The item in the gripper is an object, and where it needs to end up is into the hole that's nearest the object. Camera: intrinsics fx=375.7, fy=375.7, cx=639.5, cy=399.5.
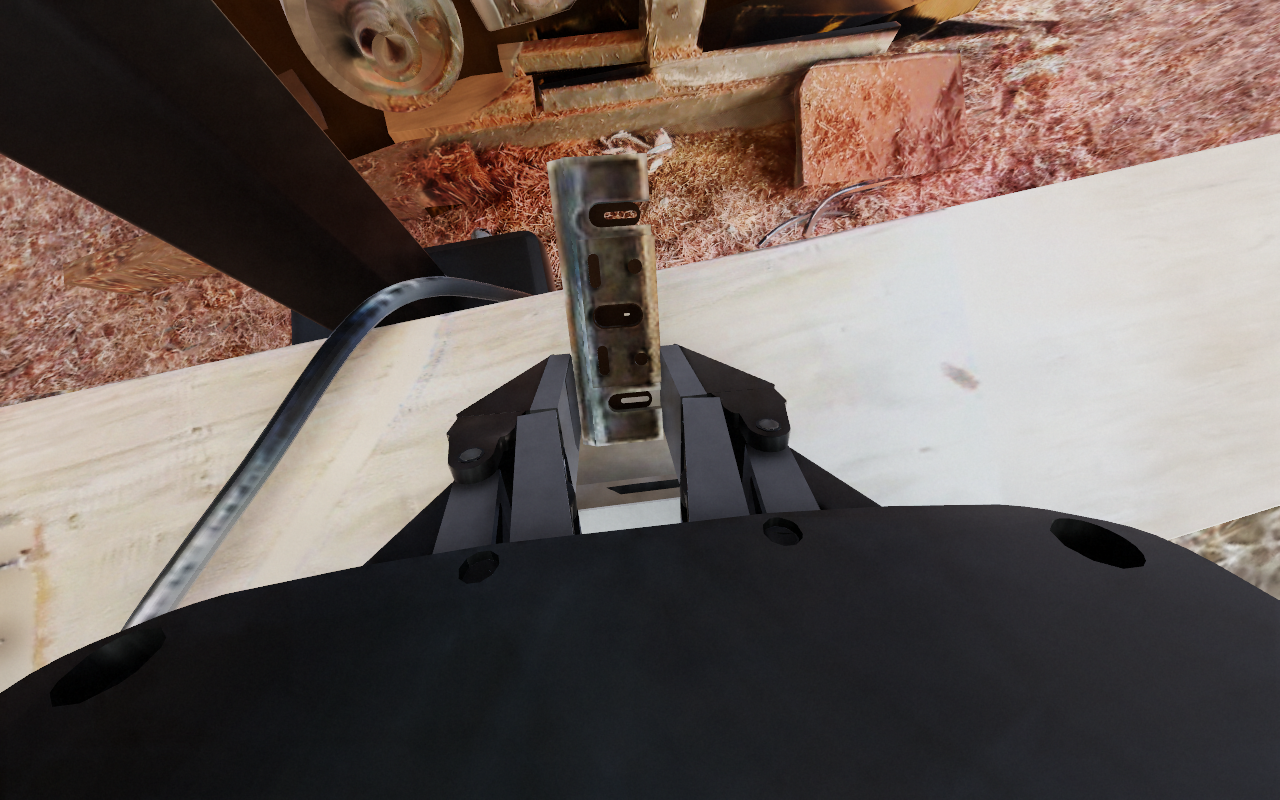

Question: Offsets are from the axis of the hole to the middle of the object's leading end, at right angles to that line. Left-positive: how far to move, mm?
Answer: -7.2 mm
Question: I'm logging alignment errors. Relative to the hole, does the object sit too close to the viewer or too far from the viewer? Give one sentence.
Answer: It sits too far from the viewer.
